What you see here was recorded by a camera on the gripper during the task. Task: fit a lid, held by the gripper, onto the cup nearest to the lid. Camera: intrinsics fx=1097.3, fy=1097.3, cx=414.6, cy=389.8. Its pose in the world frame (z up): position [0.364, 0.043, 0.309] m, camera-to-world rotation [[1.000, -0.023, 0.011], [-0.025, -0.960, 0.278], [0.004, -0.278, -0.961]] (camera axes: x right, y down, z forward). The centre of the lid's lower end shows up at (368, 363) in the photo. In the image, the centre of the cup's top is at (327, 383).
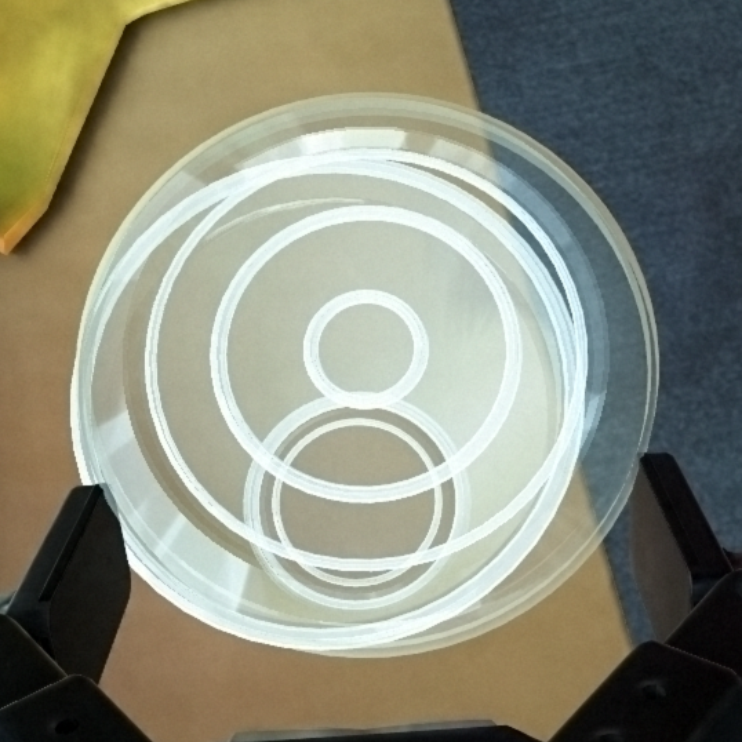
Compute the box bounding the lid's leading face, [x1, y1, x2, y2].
[83, 108, 656, 656]

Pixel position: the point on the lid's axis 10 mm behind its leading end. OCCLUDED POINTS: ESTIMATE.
(365, 344)

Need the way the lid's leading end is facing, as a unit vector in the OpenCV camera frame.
[0.01, 0.27, 0.96]

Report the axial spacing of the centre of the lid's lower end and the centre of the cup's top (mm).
13.0

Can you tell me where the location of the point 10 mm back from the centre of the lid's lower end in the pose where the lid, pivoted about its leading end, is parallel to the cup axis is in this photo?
(366, 344)

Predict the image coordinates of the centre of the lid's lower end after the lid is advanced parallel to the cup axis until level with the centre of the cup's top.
(371, 384)

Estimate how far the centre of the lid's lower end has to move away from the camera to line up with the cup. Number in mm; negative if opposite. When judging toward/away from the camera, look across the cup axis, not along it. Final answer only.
1.8

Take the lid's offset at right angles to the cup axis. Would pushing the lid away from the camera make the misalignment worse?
No

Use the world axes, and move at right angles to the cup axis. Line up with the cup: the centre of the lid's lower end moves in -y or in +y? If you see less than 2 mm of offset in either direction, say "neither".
neither

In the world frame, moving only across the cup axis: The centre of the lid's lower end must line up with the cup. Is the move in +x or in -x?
-x

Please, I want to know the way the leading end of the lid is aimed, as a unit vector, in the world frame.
[0.02, 0.00, -1.00]

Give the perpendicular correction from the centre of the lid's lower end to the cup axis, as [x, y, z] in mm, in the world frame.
[-7.9, 0.4, 0.0]

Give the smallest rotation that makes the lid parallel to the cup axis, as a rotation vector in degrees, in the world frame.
[0, 1, 0]
